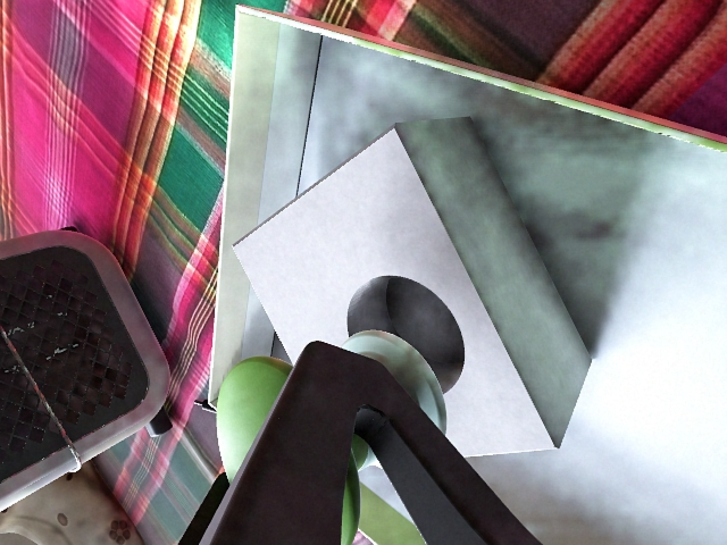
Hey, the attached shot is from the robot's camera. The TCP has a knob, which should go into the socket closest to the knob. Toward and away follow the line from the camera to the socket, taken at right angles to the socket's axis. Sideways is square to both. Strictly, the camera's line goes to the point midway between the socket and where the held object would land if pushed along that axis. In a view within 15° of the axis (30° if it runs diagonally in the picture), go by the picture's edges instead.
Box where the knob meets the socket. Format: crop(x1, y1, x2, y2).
crop(250, 185, 610, 545)
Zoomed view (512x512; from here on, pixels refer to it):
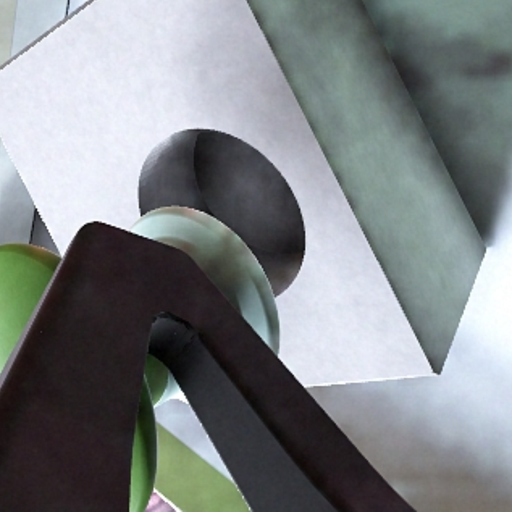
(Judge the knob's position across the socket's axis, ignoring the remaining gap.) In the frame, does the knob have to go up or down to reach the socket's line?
It has to go up in the frame.
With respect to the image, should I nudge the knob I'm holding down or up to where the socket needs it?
up
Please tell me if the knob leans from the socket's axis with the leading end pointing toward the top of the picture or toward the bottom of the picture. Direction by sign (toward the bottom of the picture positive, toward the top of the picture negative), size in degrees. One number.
10.7
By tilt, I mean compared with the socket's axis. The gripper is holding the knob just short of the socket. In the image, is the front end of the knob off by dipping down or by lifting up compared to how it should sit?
down
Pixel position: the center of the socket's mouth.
[215, 219]
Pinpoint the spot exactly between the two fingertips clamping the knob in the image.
[62, 338]
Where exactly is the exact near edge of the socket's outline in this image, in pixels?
[272, 163]
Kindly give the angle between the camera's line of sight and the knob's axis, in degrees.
44.6
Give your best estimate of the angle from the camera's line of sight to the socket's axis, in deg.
40.4
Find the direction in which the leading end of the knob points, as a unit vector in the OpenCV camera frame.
[0.65, -0.13, 0.75]
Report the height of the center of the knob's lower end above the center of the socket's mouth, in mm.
16.2
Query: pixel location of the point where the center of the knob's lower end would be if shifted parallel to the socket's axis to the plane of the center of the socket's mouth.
[242, 255]
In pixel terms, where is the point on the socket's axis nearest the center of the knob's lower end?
[162, 263]
